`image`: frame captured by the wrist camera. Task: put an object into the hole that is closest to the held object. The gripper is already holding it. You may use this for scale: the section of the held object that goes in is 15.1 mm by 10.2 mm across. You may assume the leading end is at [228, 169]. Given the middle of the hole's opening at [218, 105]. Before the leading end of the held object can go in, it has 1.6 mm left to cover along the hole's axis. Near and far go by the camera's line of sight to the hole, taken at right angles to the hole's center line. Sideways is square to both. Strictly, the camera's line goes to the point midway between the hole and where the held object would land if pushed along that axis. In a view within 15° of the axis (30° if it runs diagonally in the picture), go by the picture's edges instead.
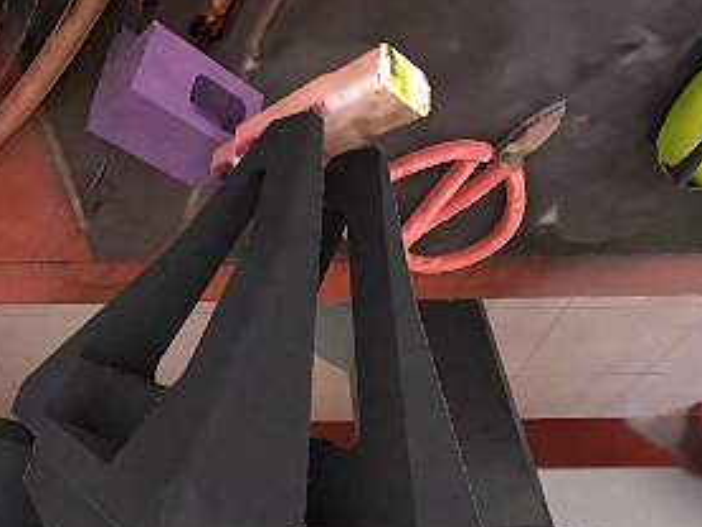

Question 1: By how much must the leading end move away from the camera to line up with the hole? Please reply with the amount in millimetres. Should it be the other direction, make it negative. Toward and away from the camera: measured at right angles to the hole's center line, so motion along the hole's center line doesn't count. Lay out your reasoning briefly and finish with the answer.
Leading end at [228, 169], hole at [218, 105]
Gap along the axis ≈ 1.6 mm
Pushed straight in, it lands at [225, 171]
Its miss has a component of 29.9 px nearer to the camera
Scale that way ≈ 2.63 px/mm
Offset = 29.9 / 2.63 = 11.4 mm
So: 11.4

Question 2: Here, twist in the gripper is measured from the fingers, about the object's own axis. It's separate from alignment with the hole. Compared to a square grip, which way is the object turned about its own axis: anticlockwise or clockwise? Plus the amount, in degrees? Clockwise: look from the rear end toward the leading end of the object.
1° anticlockwise

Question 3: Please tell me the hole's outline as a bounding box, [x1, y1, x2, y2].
[186, 70, 248, 140]

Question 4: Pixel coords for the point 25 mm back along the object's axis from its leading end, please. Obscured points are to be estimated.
[289, 137]

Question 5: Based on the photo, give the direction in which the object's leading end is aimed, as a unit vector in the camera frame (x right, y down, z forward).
[-0.63, 0.27, 0.73]

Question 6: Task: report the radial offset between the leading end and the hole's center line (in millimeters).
19.9

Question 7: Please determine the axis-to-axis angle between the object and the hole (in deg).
1
